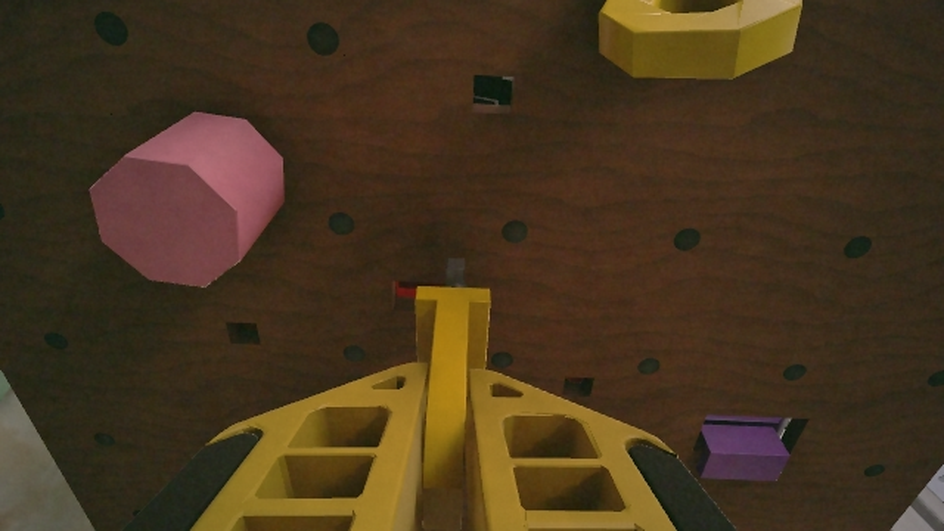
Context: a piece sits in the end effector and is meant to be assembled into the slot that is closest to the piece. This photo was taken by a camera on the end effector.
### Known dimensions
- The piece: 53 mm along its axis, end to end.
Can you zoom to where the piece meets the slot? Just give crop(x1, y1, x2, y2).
crop(310, 150, 660, 500)
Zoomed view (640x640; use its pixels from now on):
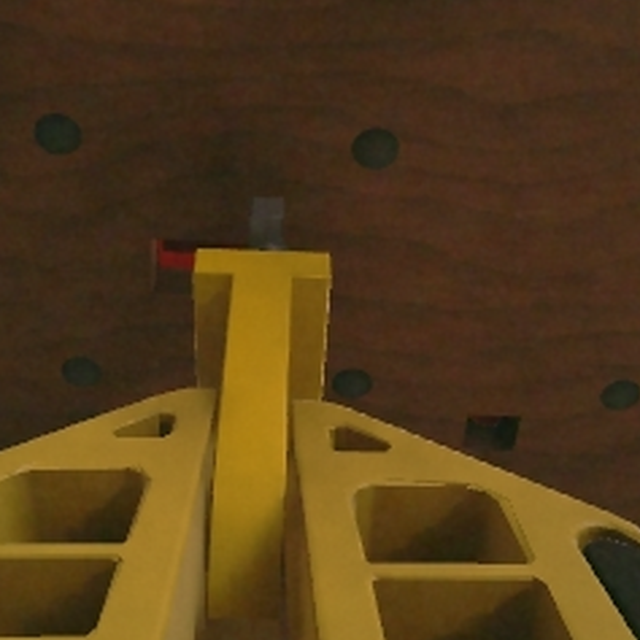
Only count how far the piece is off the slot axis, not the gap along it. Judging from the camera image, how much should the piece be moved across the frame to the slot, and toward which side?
6 mm toward the left
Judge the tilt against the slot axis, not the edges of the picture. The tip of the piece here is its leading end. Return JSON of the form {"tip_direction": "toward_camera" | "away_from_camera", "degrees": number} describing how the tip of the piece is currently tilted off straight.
{"tip_direction": "toward_camera", "degrees": 4}
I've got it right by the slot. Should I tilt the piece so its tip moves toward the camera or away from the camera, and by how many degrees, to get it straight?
Tip away from the camera, 4°
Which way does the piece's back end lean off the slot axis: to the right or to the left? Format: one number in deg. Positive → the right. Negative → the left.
1
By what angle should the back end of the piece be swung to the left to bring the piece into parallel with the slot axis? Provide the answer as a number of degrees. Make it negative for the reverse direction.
1
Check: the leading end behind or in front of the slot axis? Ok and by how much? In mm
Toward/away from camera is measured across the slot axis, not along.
11 mm in front
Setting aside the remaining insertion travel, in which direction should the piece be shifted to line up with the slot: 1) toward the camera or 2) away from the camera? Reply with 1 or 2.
2
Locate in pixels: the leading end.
(266, 248)
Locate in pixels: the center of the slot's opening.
(217, 268)
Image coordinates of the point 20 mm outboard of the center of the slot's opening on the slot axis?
(203, 368)
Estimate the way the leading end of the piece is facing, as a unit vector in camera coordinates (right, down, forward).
[0.01, -0.60, 0.80]
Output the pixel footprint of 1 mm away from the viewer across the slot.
5.8
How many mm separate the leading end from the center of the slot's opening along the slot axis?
9 mm
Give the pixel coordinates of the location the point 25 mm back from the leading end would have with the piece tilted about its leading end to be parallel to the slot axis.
(256, 389)
